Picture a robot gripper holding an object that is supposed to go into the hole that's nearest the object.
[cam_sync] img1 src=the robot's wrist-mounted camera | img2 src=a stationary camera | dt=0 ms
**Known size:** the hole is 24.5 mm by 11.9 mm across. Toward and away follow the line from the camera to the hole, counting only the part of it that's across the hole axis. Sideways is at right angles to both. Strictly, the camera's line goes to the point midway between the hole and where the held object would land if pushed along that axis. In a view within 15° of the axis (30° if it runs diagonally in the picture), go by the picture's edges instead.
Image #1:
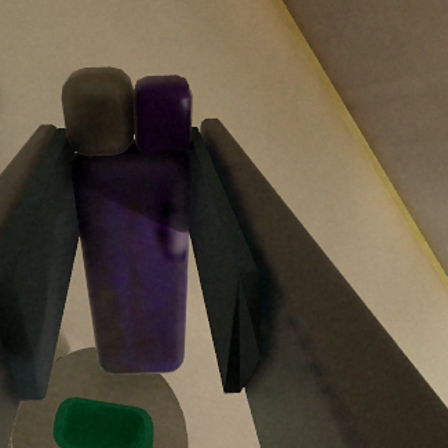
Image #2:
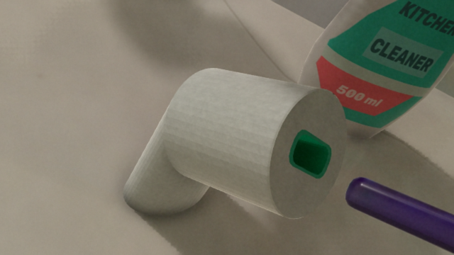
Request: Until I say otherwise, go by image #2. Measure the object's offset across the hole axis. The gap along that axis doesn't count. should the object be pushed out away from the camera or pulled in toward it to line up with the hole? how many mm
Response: pushed out away from the camera, 6.1 mm
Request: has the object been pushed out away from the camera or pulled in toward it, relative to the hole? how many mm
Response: pulled in toward the camera, 6.1 mm
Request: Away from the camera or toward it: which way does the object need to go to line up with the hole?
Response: away
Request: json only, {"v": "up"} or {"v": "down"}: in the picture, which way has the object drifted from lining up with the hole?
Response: {"v": "down"}
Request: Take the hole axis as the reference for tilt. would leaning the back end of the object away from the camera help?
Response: no
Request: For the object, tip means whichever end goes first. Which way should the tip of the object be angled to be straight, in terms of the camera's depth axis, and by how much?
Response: Away from the camera, 15°
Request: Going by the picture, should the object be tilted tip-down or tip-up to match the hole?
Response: tip-down
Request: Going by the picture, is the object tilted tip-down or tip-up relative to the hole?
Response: tip-up
